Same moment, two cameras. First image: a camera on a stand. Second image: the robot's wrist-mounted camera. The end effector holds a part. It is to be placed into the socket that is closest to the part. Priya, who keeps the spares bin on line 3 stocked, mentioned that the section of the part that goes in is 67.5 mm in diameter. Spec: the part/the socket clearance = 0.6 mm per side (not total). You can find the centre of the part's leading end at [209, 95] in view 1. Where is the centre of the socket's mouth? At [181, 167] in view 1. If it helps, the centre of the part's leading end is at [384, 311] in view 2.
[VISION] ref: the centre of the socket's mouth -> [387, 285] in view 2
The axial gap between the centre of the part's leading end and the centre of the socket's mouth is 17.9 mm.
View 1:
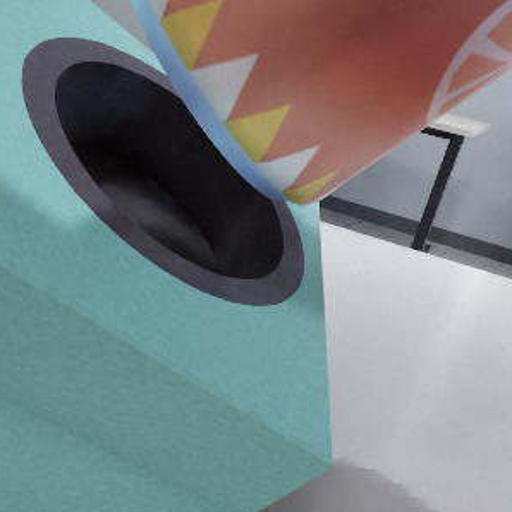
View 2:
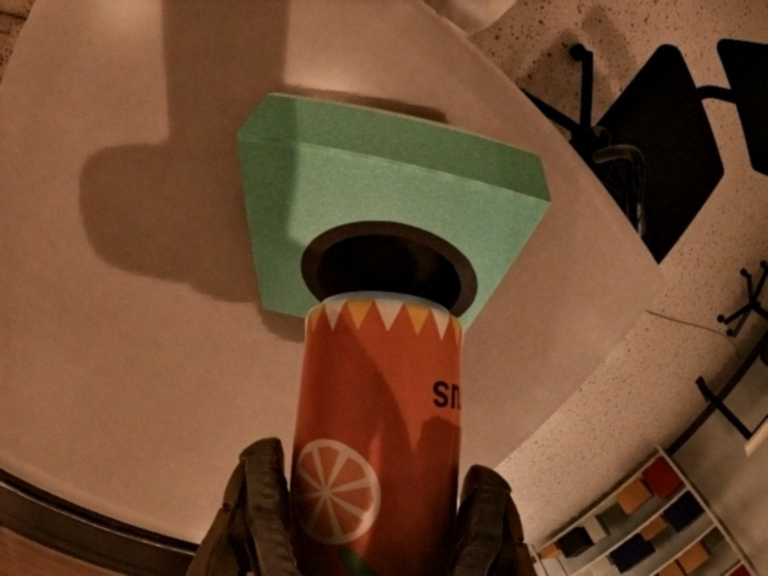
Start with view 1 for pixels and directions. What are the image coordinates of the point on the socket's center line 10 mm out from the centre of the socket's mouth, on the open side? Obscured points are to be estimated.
[206, 137]
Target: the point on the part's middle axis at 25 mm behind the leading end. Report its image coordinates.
[302, 17]
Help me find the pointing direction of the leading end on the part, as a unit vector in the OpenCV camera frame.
[-0.78, 0.45, 0.43]
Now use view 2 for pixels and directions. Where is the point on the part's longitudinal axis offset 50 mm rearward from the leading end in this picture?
[377, 428]
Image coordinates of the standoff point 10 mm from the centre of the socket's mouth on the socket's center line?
[384, 302]
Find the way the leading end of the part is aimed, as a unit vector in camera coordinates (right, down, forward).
[0.06, -0.93, 0.35]
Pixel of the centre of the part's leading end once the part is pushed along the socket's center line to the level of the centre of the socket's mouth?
[390, 279]
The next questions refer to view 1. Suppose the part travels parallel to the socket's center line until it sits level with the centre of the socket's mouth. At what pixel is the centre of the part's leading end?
[164, 154]
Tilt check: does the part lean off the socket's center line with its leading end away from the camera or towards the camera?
Towards
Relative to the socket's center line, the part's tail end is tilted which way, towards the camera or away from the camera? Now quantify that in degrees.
Away, 10°
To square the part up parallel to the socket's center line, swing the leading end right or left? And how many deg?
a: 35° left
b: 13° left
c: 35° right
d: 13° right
d
